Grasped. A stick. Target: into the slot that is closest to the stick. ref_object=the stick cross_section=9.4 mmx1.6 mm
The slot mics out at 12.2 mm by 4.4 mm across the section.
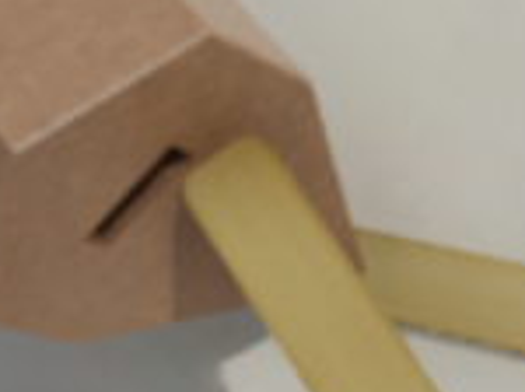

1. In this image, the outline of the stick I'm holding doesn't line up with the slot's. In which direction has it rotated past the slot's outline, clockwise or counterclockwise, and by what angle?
Clockwise, 13°.

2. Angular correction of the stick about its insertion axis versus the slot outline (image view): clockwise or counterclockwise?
counterclockwise

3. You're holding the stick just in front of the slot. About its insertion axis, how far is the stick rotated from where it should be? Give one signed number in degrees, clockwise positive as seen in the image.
+13°

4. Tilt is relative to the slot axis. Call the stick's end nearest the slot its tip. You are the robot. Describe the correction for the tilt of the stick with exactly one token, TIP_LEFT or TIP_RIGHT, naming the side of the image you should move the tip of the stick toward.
TIP_LEFT

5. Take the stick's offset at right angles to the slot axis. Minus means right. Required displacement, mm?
8 mm

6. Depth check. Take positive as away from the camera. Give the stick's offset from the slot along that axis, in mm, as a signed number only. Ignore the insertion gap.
+2
